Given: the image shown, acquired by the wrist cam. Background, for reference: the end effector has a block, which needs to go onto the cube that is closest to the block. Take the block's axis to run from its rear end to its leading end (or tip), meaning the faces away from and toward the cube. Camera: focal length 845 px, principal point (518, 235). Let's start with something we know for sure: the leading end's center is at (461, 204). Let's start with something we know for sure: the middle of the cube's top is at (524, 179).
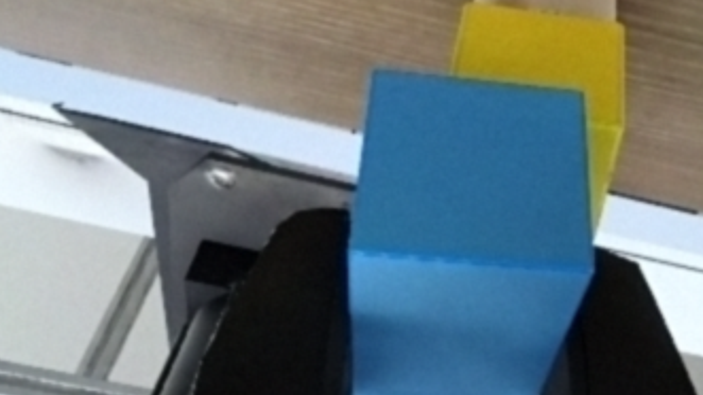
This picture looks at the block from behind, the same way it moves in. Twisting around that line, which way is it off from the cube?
Clockwise.
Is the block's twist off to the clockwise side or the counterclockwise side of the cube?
clockwise
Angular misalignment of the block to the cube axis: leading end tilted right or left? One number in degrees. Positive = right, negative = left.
-6
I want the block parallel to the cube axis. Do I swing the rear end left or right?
Left
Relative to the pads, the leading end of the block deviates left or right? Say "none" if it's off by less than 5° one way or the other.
none
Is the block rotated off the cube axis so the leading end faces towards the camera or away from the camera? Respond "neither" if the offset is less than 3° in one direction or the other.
Towards
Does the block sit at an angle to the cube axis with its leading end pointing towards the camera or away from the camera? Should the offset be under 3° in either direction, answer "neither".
Towards
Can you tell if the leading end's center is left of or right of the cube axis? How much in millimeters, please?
Left, 10.0 mm
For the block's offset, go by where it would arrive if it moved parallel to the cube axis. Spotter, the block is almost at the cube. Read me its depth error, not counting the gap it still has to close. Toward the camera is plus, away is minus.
-2.4 mm
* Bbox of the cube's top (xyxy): [436, 101, 626, 246]
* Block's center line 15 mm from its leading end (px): (457, 282)
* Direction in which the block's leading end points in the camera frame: [0.00, -0.84, 0.55]
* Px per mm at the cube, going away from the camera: 4.2
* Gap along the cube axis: 5.8 mm
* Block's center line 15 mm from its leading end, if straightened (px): (448, 274)
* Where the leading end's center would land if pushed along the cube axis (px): (465, 180)
